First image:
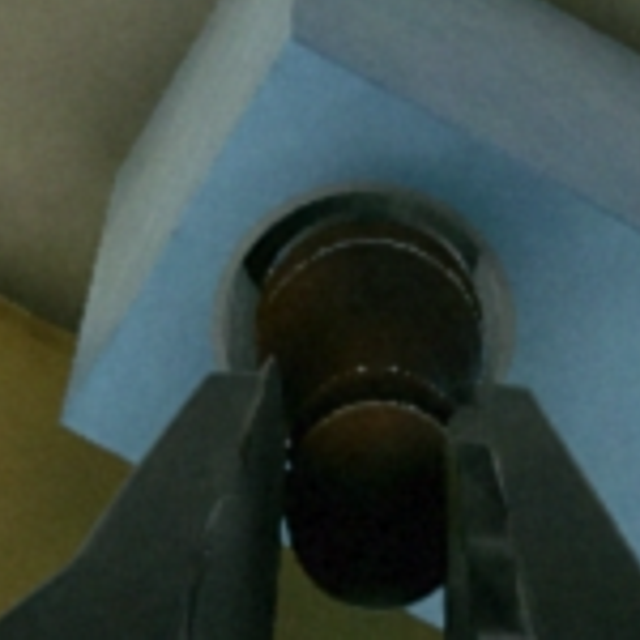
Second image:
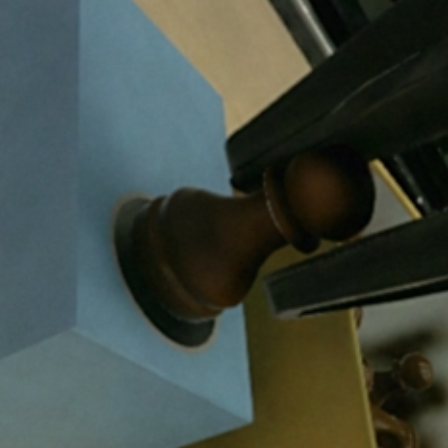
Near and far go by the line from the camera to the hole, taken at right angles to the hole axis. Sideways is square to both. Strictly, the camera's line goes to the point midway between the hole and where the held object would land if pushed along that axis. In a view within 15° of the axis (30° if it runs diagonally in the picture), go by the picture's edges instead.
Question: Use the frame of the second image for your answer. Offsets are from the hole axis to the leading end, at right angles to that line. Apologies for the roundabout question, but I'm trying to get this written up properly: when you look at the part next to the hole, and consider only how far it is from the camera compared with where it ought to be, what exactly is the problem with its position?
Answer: It's too close to the camera
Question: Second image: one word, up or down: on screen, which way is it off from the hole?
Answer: up
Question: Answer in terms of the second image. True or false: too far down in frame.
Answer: False
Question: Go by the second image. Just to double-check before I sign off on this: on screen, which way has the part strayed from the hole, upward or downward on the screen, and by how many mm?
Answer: Upward, 0.7 mm
